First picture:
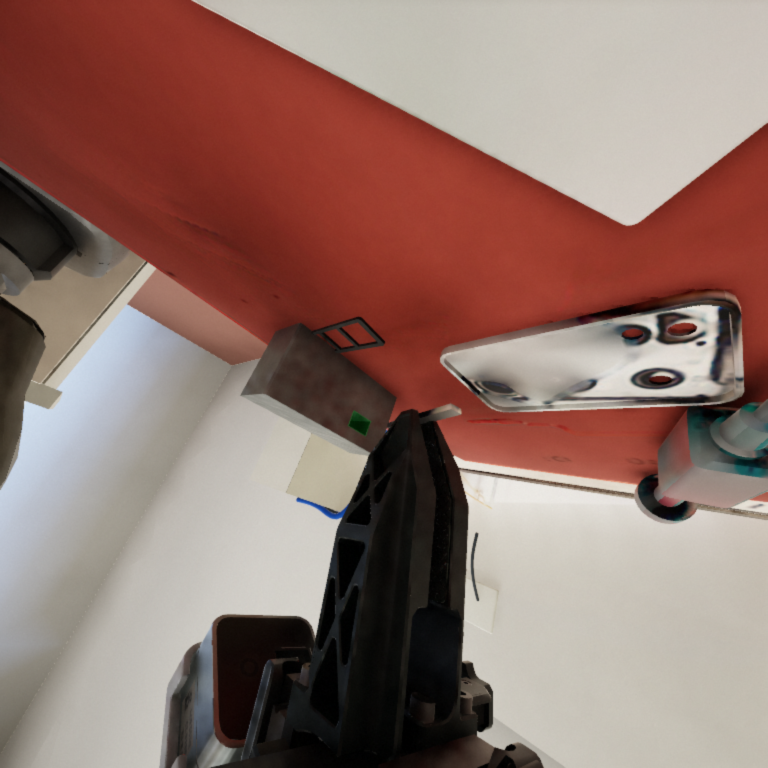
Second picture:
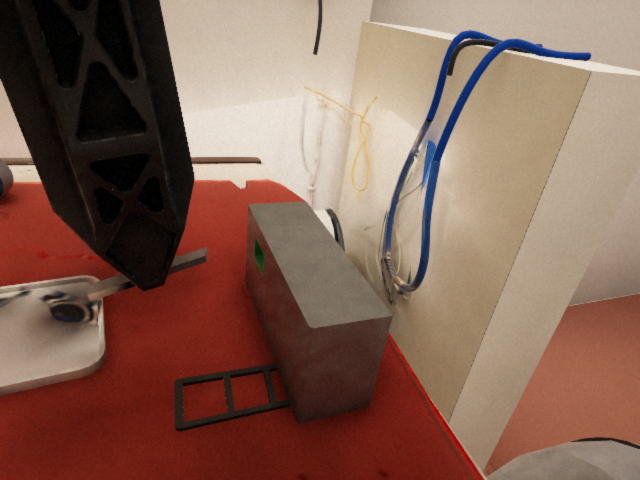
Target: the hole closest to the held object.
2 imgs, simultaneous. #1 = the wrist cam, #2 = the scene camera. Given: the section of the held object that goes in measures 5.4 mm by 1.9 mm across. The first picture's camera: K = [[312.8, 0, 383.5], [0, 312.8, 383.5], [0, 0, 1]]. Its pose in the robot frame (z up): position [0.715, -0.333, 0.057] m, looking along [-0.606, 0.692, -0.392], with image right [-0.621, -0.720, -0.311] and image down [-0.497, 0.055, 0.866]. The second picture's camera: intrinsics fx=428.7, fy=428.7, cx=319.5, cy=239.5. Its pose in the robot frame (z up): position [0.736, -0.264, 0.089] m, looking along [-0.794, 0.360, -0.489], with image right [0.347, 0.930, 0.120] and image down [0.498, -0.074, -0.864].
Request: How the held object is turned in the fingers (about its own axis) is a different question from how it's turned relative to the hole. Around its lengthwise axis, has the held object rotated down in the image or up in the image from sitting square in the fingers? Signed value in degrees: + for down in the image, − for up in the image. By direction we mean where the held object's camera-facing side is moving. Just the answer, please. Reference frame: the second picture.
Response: -6

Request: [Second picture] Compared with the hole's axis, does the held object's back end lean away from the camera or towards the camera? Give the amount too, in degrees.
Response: towards, 1°

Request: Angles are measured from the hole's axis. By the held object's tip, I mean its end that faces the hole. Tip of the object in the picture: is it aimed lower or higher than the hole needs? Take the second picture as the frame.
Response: higher

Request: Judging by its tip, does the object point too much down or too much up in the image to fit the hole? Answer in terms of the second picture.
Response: up

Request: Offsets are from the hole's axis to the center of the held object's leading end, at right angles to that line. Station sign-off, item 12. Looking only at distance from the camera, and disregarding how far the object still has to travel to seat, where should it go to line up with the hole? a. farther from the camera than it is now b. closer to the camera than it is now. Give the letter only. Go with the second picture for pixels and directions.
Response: b

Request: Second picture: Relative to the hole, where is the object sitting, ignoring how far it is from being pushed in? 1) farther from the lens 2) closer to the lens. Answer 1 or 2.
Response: 1

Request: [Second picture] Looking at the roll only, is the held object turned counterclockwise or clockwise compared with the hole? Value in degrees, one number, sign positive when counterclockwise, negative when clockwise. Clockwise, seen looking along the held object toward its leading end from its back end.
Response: 9
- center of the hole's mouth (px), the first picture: (359, 423)
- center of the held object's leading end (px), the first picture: (389, 428)
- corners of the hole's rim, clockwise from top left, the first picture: (354, 411), (370, 421), (365, 435), (348, 425)
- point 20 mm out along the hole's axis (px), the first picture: (396, 425)
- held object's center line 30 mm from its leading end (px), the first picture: (454, 410)
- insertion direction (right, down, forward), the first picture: [-0.72, 0.06, 0.69]
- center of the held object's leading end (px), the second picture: (209, 253)
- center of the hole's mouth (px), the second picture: (259, 255)
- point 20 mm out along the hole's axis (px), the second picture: (184, 262)
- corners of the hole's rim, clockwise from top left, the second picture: (255, 237), (263, 255), (262, 274), (254, 255)
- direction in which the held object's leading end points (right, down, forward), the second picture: [0.88, -0.31, 0.37]
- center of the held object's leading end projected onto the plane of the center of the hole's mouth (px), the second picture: (255, 249)
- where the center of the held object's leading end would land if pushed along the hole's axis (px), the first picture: (366, 426)

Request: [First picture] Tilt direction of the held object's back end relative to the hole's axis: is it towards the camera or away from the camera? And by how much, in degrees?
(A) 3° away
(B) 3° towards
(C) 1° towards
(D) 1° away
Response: B

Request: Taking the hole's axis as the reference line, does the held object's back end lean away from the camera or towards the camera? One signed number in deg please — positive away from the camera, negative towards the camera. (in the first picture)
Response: -3
